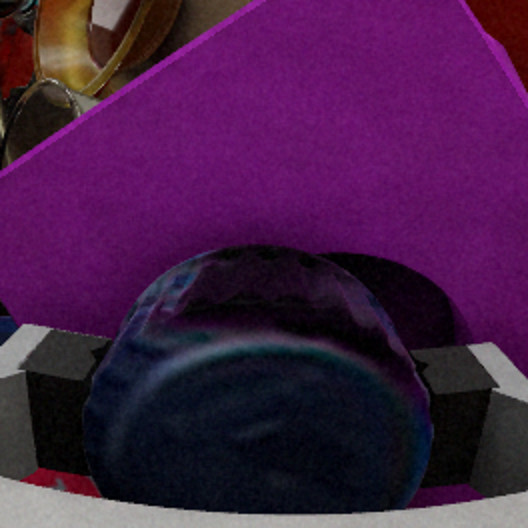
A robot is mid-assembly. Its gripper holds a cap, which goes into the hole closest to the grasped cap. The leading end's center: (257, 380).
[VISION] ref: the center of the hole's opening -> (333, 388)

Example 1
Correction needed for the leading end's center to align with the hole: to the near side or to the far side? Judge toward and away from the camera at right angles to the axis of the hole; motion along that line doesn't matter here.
far side

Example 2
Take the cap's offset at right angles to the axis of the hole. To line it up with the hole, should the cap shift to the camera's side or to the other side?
the other side

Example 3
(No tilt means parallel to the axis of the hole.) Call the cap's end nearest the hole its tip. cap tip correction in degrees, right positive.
5

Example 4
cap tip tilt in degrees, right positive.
-5

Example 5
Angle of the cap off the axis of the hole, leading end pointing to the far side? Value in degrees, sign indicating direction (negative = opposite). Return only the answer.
+4

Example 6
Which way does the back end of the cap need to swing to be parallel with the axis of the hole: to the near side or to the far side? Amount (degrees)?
4° to the far side

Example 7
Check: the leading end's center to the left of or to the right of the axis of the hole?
left

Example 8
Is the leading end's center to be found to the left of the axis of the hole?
yes
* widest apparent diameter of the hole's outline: 290 px
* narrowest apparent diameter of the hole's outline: 240 px
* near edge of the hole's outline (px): (340, 252)
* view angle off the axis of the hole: 29°
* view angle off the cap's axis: 25°
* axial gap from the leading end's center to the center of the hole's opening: 3.3 mm
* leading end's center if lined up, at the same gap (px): (334, 397)
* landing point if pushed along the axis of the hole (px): (258, 371)
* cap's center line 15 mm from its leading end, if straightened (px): (248, 426)
